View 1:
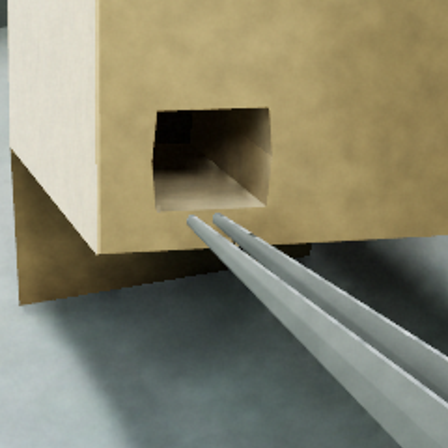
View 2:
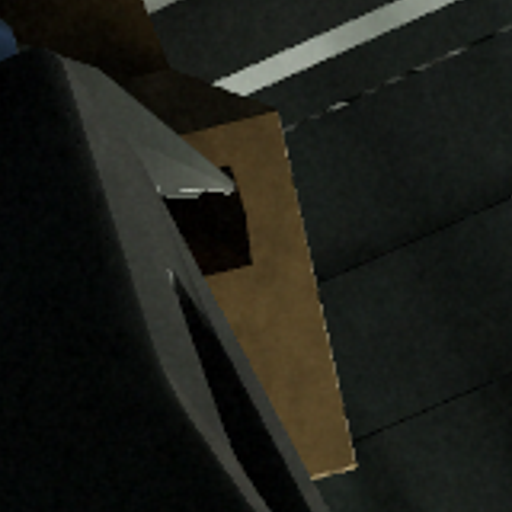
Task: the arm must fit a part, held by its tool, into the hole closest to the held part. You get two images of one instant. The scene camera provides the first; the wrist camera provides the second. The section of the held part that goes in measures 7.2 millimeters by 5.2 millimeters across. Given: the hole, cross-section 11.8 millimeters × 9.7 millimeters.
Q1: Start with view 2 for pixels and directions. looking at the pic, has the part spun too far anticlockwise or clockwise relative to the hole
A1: clockwise
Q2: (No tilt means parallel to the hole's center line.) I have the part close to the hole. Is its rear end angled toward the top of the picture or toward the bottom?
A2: Top
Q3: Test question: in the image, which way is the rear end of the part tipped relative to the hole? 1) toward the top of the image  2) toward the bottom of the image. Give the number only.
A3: 1
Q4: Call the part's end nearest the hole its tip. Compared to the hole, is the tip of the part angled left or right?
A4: Right.
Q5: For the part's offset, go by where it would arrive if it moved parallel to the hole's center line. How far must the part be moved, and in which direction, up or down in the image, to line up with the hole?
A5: 4.6 mm down
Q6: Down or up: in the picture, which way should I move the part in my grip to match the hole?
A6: down
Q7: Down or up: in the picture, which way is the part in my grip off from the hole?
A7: up
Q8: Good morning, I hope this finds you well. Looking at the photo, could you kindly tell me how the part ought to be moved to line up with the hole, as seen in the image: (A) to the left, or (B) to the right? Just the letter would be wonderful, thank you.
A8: A
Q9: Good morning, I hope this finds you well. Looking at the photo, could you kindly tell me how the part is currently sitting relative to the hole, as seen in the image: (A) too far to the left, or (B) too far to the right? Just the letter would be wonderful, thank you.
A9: B
